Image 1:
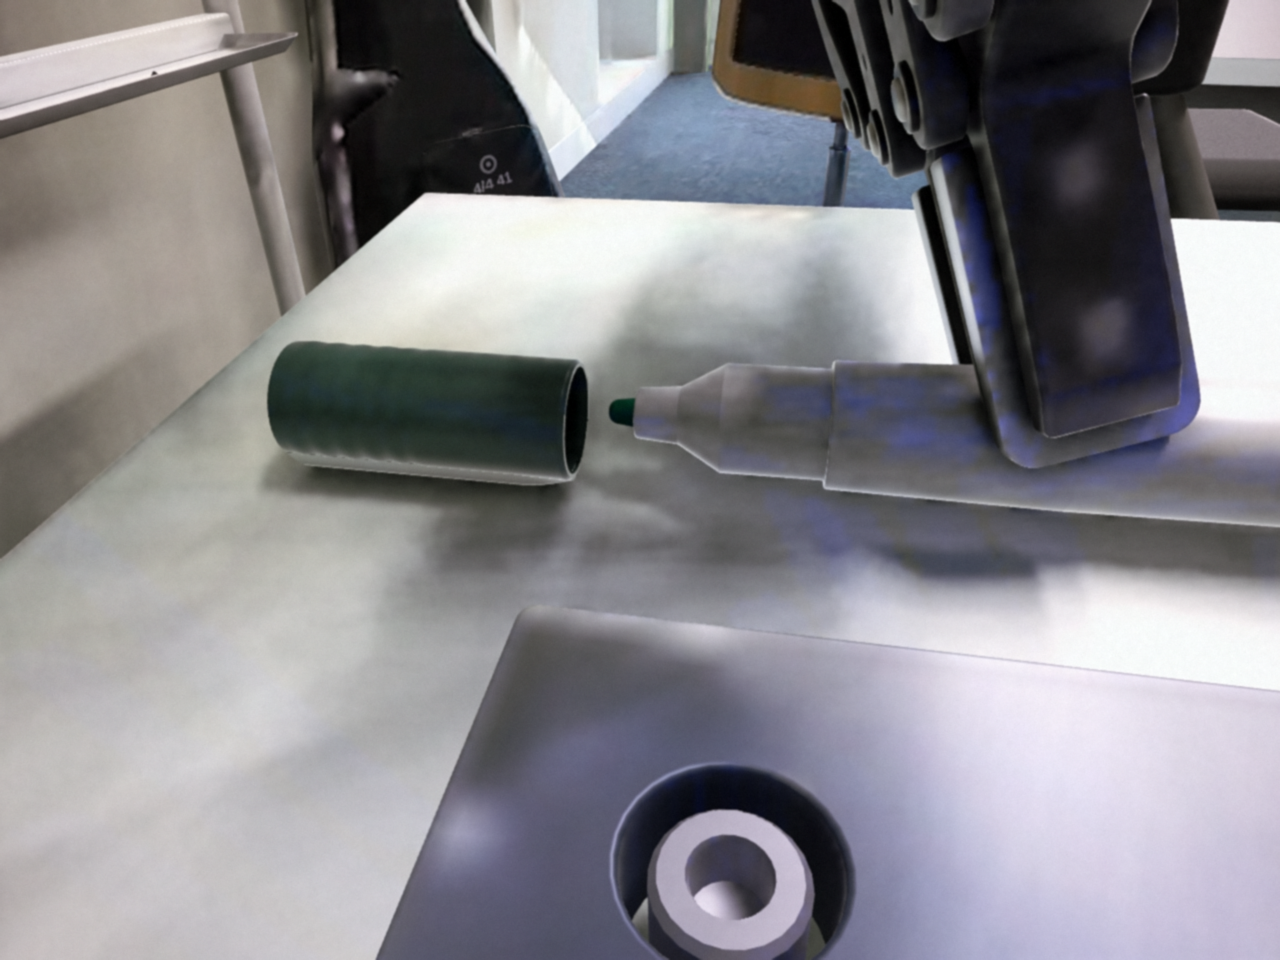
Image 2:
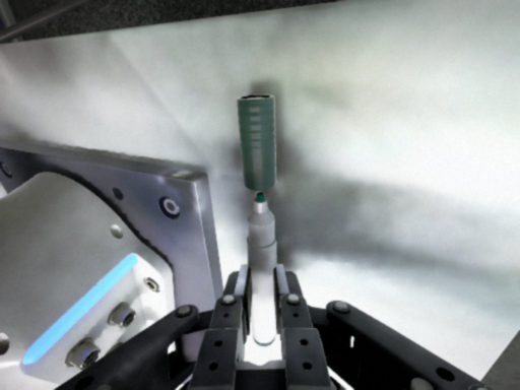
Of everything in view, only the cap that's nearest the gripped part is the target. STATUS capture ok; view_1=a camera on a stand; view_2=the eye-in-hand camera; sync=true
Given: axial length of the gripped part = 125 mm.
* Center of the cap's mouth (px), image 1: x=576, y=420
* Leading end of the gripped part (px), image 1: x=609, y=410
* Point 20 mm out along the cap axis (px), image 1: x=718, y=431
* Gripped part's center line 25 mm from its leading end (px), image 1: x=790, y=422
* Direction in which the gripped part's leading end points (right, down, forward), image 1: [-0.98, -0.08, 0.16]
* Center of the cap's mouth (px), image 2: x=260, y=183
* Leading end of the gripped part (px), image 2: x=260, y=192
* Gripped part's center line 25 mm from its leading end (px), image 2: x=261, y=231
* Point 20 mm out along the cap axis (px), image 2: x=261, y=215
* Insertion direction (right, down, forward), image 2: [-0.05, -0.87, -0.48]
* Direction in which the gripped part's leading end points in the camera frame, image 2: [-0.02, -0.88, -0.47]
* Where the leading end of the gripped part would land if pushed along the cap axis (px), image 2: x=259, y=184
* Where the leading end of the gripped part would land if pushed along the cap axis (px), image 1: x=577, y=408
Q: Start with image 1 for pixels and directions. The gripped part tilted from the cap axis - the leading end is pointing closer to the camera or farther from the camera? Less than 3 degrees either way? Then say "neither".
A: neither
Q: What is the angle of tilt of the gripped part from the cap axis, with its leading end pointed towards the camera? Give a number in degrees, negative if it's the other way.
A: -1
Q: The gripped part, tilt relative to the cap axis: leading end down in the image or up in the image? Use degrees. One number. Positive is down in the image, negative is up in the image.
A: 1
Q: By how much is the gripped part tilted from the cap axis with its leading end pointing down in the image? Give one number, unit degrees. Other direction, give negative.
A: 1
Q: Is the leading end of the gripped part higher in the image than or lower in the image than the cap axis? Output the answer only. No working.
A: Higher
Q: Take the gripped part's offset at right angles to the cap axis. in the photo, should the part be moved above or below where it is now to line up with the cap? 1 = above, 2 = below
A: 2
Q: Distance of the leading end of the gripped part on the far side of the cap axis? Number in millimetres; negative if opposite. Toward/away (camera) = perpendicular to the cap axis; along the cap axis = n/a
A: 0
